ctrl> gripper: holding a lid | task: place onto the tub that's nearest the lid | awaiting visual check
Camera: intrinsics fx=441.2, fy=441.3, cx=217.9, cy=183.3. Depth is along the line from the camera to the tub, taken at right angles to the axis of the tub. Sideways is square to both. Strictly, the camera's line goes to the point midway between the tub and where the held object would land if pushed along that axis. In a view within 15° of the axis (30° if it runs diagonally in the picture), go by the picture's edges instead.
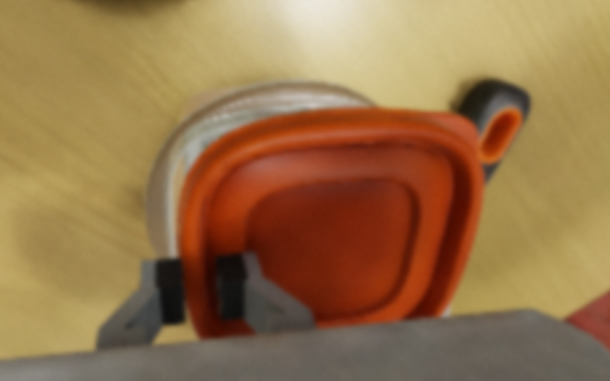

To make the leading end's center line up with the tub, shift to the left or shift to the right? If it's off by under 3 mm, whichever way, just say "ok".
Left
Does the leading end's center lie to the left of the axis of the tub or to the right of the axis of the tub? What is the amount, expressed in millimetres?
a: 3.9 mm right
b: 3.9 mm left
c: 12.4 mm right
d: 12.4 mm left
c
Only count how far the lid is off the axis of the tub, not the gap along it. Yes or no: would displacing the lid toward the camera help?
No
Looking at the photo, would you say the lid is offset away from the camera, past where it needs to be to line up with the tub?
No
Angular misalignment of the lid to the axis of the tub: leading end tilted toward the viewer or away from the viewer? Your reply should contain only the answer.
Away
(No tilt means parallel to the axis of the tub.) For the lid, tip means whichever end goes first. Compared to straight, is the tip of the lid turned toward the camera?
No
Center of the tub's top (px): (286, 225)
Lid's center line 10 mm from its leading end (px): (336, 257)
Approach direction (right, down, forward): [-0.15, -0.52, 0.84]
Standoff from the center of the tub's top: 25.6 mm
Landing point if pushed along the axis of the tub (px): (307, 205)
